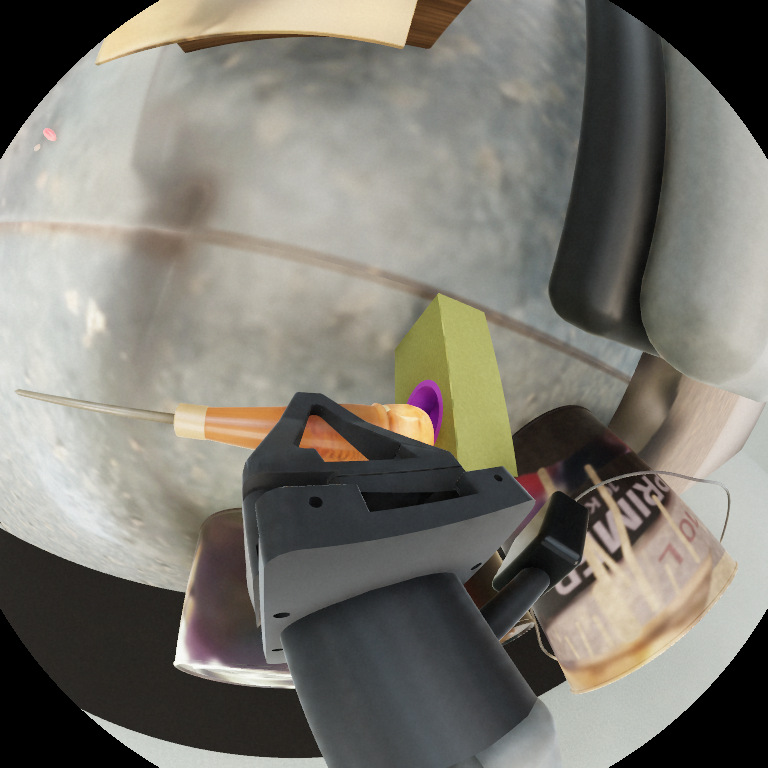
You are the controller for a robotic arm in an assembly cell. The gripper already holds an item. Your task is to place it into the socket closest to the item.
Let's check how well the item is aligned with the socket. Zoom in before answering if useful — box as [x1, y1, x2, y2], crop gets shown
[140, 250, 560, 670]
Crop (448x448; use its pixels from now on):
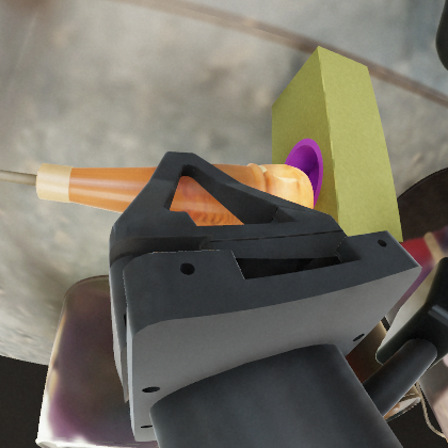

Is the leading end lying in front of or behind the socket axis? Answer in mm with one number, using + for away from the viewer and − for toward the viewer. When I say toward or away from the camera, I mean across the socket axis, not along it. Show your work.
Leading end at (299, 201), socket at (298, 181)
Gap along the axis ≈ 1.3 mm
Pushed straight in, it lands at (301, 202)
Its miss has a component of 7.0 px toward the viewer
Scale that way ≈ 0.89 px/mm
Offset = 7.0 / 0.89 = 7.9 mm
So: -7.9

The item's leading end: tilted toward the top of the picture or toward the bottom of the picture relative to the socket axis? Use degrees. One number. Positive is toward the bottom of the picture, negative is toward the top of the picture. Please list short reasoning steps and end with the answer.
Leading end at (299, 201)
50 mm back along its center line: (205, 197)
If it were straight, that would be at (207, 184)
The difference has a component of 12.2 px toward the bottom of the picture
At about 2.12 px/mm, that's 12.2 / 2.12 = 5.8 mm
Its back end leans asin(5.8 / 50) = 7° that way, so its leading end points toward the top of the picture
So: -7

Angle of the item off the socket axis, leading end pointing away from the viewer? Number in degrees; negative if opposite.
1

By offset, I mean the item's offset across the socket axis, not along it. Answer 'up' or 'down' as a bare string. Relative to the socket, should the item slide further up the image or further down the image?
up

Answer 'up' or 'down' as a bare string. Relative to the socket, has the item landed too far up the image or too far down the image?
down
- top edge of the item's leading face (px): (302, 171)
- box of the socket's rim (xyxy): [281, 145, 318, 218]
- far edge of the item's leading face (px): (285, 198)
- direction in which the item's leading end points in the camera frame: [0.92, 0.11, 0.37]
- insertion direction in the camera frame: [0.91, 0.22, 0.34]
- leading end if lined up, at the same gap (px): (296, 180)
